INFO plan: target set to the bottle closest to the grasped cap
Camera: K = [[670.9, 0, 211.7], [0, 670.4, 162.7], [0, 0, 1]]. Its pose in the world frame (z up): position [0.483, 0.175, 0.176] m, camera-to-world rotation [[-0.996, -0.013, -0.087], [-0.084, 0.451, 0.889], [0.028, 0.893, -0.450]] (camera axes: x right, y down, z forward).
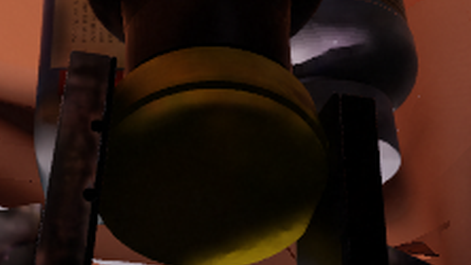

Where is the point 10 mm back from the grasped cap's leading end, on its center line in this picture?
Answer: [210, 180]

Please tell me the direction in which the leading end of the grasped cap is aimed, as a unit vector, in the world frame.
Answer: [-0.01, 0.36, -0.93]

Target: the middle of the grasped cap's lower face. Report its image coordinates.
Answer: [208, 141]

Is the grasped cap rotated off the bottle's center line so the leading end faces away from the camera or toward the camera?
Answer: Away

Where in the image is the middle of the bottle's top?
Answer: [209, 94]

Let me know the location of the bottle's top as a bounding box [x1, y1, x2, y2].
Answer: [123, 42, 294, 135]

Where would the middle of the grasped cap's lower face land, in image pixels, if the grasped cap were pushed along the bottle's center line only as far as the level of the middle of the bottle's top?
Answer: [206, 95]

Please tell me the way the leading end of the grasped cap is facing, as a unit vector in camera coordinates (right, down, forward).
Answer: [-0.05, -0.67, 0.74]

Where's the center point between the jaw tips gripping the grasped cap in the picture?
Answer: [214, 101]

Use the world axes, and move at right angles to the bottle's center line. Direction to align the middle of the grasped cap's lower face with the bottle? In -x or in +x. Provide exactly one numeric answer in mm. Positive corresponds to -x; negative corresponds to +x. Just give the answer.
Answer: +0.4

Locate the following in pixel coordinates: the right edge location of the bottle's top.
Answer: [294, 91]

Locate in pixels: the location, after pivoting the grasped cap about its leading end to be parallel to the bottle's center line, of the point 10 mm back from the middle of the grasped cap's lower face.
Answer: [209, 192]

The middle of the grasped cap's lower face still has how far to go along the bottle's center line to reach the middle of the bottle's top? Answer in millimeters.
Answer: 9.9 mm

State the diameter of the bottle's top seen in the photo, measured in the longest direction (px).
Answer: 170

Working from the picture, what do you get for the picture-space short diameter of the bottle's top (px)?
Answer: 93

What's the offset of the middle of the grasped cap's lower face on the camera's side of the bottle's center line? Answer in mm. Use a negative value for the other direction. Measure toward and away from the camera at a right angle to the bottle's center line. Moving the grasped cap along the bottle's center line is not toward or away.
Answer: -0.3

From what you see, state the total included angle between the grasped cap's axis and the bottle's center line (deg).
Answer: 21
